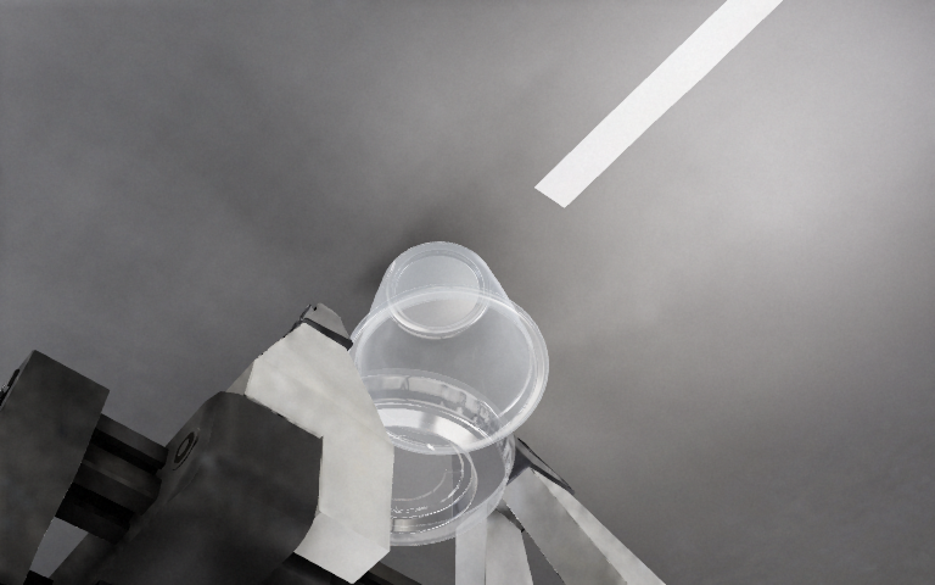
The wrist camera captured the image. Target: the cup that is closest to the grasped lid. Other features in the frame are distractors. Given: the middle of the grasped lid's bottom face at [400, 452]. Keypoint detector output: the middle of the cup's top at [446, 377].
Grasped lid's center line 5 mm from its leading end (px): [398, 471]
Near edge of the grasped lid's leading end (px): [391, 366]
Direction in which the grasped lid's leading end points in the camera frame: [0.00, -0.61, 0.79]
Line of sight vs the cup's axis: 36°
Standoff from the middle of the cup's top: 9.8 mm
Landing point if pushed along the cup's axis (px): [399, 422]
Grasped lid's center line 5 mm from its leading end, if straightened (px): [400, 469]

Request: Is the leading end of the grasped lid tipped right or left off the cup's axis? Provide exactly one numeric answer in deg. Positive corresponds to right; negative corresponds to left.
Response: 5

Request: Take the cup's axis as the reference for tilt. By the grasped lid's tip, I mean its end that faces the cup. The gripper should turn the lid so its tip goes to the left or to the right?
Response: So the tip goes to the left.

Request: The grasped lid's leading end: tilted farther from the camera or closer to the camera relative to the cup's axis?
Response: Closer

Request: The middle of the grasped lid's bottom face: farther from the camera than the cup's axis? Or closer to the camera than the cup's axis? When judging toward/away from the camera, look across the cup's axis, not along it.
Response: Farther

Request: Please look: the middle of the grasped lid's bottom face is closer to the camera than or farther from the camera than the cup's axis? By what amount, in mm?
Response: Farther, 11.1 mm
